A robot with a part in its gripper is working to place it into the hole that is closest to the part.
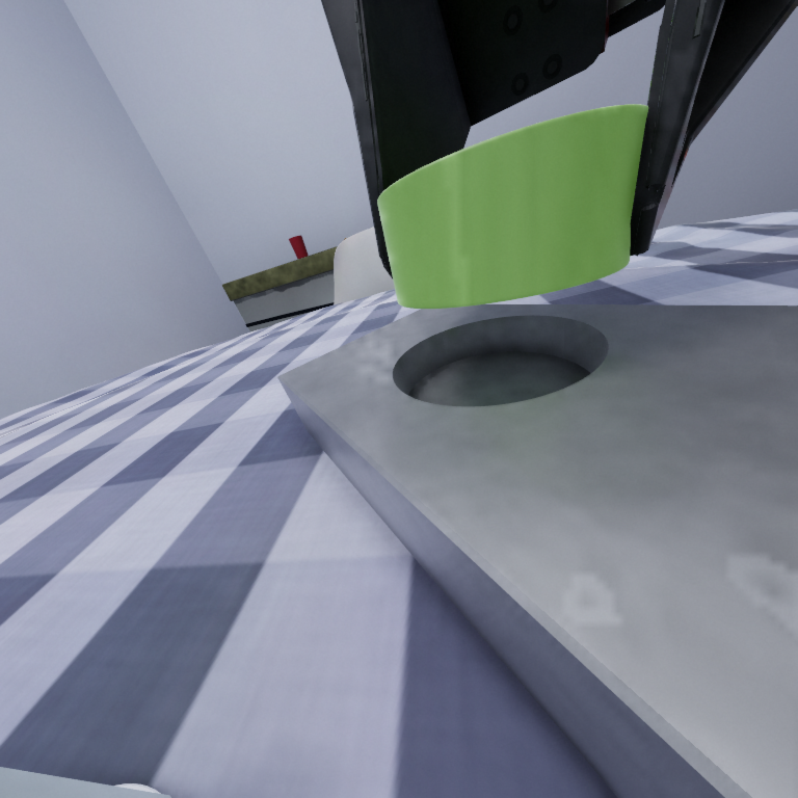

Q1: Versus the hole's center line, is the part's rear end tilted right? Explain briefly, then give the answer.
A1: Bottom at [497, 281]
20 mm back along its center line: [493, 180]
If it were straight, that would be at [488, 180]
The difference has a component of 4.7 px right
At about 5.33 px/mm, that's 4.7 / 5.33 = 0.9 mm
Its rear end leans asin(0.9 / 20) = 3° that way, so its bottom points left
=> Yes

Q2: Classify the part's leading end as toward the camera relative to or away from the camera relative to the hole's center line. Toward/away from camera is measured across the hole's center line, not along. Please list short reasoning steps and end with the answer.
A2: Bottom at [497, 281], hole at [486, 350]
Gap along the axis ≈ 16.9 mm
Pushed straight in, it lands at [502, 345]
Its miss has a component of 2.6 px away from the camera
Scale that way ≈ 1.45 px/mm
Offset = 2.6 / 1.45 = 1.8 mm
=> Away

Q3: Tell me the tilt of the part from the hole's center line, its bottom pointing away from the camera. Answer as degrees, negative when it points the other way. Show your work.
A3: If it were straight, the part would be seen about 79° from end-on
It's seen about 82° from end-on
Its rear end leans 82 - 79 = 3° away from the camera, so its bottom points toward the camera
=> -3

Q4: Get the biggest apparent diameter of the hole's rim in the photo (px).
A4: 217 px

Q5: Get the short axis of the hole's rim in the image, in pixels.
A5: 86 px

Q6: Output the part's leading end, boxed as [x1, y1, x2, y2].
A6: [397, 257, 628, 309]

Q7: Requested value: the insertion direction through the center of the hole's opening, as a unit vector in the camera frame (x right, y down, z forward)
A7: [0.26, 0.83, 0.49]

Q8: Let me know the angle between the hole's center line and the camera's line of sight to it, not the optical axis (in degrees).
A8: 66°

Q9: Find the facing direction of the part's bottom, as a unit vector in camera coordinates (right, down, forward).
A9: [0.21, 0.86, 0.46]
